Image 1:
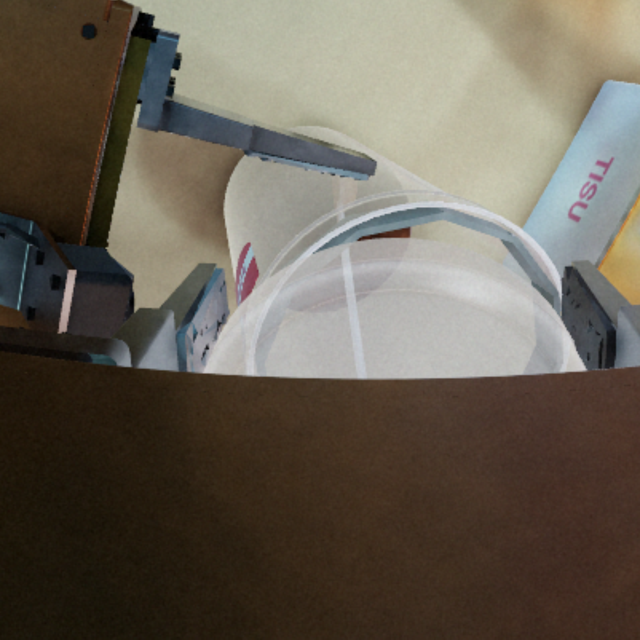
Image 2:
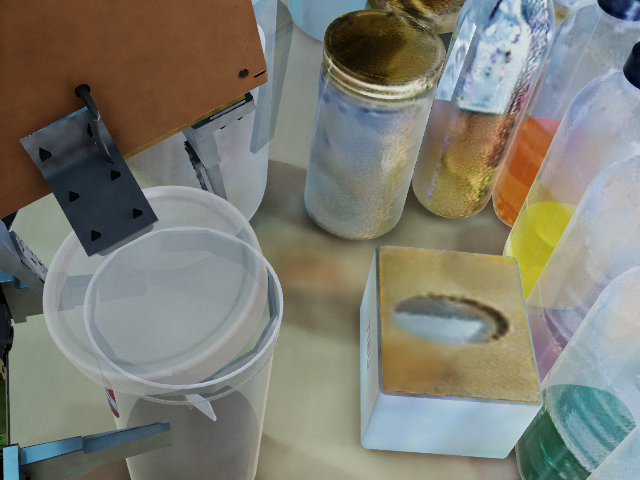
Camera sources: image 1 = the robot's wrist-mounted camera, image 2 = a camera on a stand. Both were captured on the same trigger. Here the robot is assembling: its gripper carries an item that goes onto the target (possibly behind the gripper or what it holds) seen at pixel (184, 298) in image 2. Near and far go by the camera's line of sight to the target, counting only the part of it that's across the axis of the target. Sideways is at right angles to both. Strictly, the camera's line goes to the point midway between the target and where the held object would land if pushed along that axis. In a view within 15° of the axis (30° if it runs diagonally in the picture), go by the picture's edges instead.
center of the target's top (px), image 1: (420,367)
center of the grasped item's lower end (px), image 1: (394,415)
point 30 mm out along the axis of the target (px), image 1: (457,417)
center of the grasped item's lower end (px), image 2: (162,292)
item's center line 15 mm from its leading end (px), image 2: (152,276)
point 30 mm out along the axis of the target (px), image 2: (182,260)
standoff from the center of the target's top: 0.0176 m
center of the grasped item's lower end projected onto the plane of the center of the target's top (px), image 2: (164,314)
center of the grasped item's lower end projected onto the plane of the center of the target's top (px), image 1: (377,386)
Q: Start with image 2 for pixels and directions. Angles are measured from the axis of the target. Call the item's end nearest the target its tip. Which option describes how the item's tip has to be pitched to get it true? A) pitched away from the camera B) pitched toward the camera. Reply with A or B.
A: B
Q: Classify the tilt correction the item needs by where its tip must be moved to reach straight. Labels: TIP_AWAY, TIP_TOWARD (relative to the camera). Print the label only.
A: TIP_TOWARD
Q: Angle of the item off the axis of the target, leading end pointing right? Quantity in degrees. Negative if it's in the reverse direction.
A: +13
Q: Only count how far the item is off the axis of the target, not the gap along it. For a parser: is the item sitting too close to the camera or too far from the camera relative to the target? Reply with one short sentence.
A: It is too close to the camera.
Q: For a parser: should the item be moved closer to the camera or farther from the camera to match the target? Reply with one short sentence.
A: It should be moved farther from the camera.
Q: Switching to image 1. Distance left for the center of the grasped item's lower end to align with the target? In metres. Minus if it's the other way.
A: -0.0128
